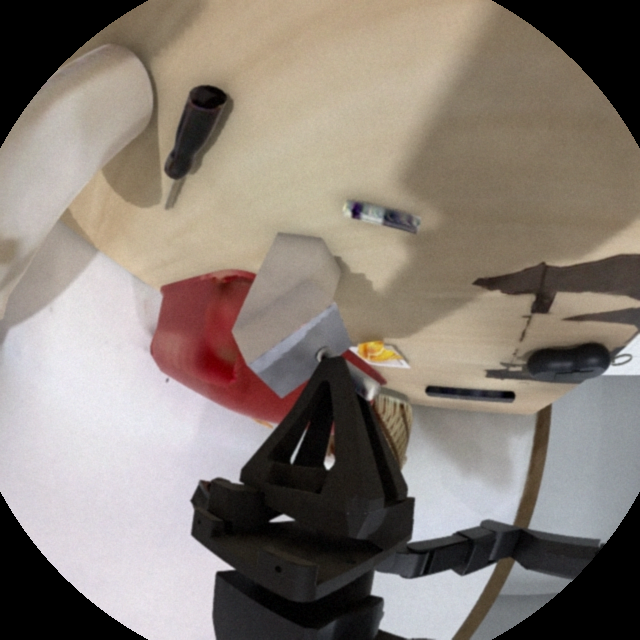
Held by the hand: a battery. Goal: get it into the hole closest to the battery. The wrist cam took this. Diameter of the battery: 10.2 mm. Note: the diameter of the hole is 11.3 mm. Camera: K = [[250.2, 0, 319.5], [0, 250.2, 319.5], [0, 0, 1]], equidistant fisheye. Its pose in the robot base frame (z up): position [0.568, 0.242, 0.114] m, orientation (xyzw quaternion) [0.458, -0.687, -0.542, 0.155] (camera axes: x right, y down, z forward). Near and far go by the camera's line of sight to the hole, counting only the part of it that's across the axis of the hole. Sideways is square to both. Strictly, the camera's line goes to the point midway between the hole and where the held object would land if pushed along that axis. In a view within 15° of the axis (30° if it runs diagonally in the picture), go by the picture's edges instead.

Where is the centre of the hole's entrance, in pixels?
(322, 354)

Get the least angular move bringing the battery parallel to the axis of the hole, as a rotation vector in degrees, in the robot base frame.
[-9, -3, -4]

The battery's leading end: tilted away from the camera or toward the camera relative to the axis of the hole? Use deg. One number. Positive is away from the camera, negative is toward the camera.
7

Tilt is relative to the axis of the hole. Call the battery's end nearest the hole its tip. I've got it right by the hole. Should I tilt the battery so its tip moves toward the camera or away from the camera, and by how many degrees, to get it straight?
Tip toward the camera, 7°

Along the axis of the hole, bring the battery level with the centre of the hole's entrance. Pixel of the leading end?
(322, 353)

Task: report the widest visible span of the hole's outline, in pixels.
19

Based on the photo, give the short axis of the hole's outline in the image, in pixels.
12

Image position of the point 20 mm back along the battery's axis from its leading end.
(343, 369)

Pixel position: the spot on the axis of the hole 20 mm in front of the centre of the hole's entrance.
(341, 375)

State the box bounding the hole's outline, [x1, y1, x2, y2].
[314, 346, 330, 361]

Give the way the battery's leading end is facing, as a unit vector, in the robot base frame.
[-0.09, 0.90, -0.42]

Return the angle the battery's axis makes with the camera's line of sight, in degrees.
45

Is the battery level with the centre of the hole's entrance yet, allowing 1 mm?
Yes

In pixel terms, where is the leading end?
(323, 353)

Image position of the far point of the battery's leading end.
(327, 358)
